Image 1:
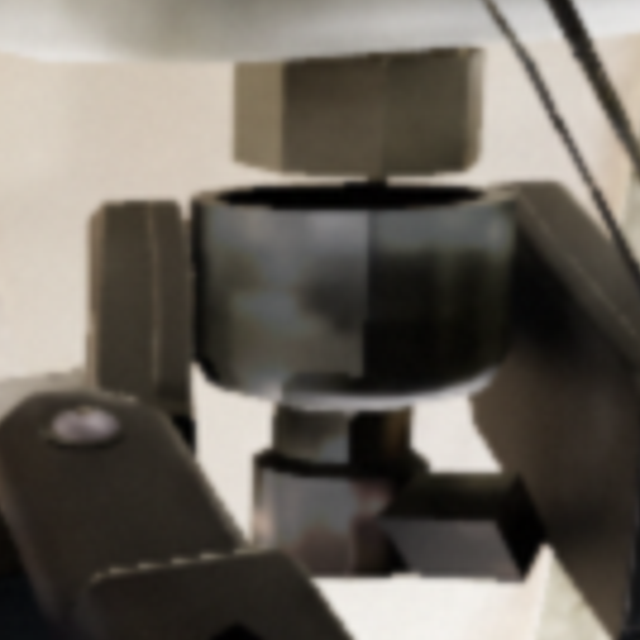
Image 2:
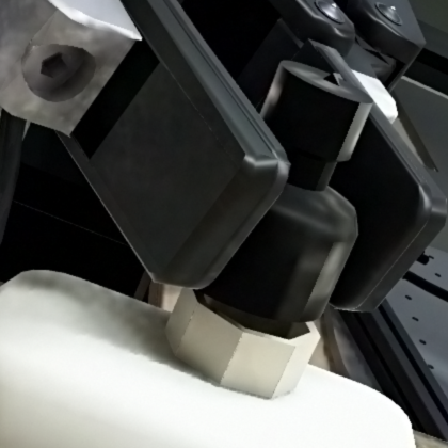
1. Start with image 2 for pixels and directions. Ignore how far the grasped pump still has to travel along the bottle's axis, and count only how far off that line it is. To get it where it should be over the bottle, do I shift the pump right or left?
right
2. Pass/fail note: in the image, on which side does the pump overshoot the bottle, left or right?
Left
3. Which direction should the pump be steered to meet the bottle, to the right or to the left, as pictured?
It should be steered to the right.
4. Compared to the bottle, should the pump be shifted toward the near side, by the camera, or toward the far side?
Toward the near side, 1.3 mm.
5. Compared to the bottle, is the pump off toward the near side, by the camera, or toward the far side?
Toward the far side, 1.3 mm.
